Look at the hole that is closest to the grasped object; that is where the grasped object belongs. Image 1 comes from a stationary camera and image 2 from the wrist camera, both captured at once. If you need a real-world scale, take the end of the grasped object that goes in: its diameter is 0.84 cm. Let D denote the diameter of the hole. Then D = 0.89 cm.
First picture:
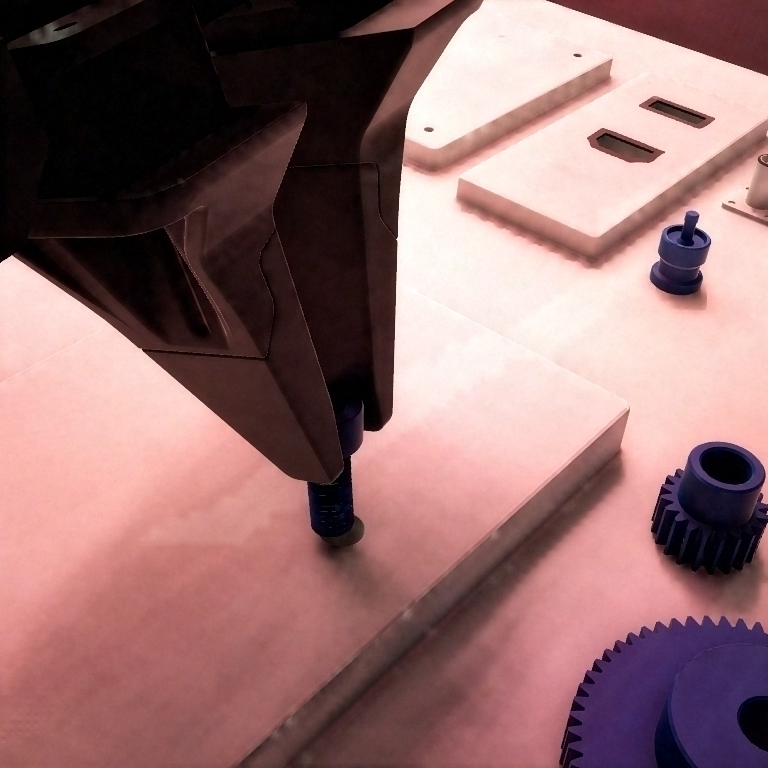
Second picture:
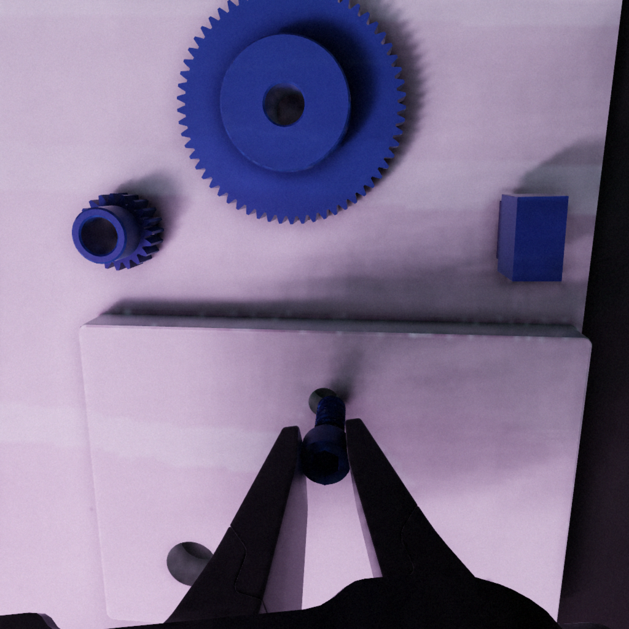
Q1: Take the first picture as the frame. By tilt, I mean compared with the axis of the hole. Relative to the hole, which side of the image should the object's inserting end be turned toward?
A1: Left

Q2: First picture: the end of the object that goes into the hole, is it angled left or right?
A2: right

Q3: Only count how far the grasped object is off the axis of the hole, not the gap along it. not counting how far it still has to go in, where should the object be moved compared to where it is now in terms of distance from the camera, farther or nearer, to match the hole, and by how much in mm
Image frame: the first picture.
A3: farther, 1.7 mm

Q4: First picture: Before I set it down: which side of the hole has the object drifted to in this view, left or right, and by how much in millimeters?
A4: Left, 1.7 millimeters

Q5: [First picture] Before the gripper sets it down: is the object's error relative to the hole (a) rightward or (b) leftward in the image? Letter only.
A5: b

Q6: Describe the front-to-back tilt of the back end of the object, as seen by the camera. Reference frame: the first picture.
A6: Leaning away from the camera

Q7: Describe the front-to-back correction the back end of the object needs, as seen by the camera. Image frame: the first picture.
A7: Leaning toward the camera
